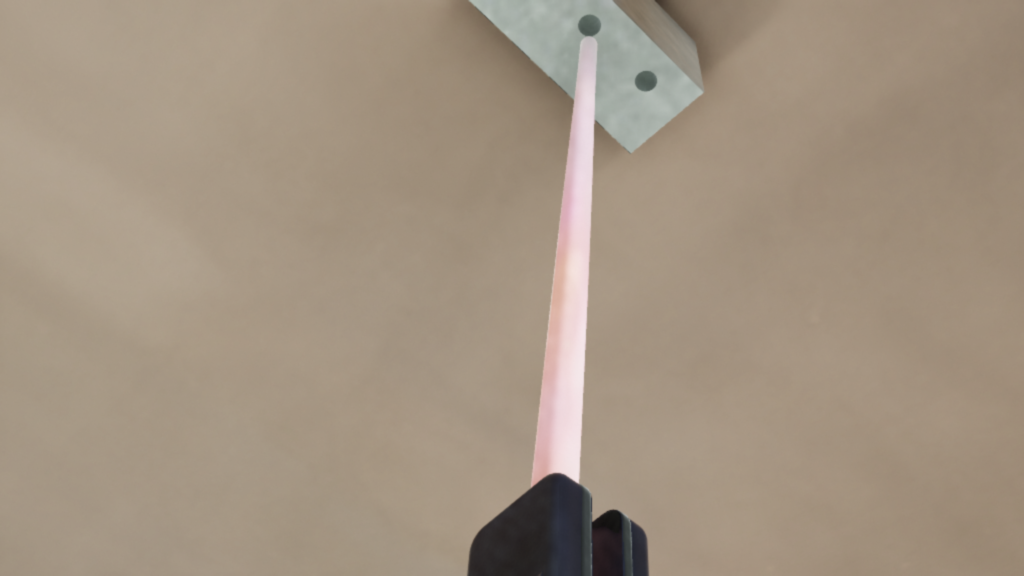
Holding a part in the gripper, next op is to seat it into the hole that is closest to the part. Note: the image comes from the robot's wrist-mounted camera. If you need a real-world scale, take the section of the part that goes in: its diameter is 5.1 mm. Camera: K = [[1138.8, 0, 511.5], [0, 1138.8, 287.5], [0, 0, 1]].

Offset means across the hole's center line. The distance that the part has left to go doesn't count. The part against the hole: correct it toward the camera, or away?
away
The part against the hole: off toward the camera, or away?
toward the camera
